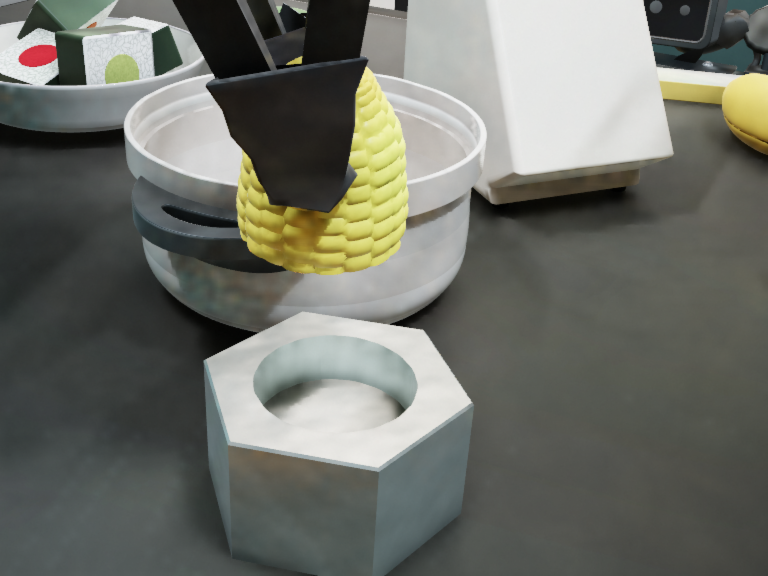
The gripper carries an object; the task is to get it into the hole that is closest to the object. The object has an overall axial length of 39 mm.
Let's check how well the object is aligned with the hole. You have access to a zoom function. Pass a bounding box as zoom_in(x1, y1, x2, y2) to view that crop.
zoom_in(120, 100, 460, 440)
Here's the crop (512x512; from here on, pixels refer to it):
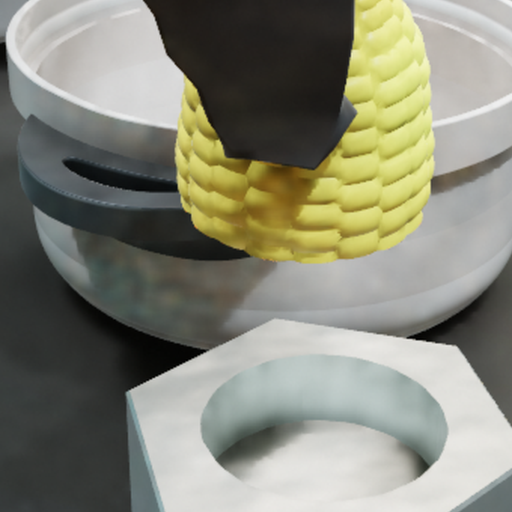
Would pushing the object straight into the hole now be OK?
No. Swing the object's upper end 5° away from the camera, pivoting on its bottom. Move the object 3.8 mm right and 6.0 mm towards the camera. Then guide it straight in.
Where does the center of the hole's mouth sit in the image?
(325, 422)
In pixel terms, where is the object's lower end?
(305, 194)
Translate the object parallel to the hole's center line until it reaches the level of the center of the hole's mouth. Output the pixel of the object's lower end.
(301, 399)
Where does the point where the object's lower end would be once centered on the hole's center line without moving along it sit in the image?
(331, 214)
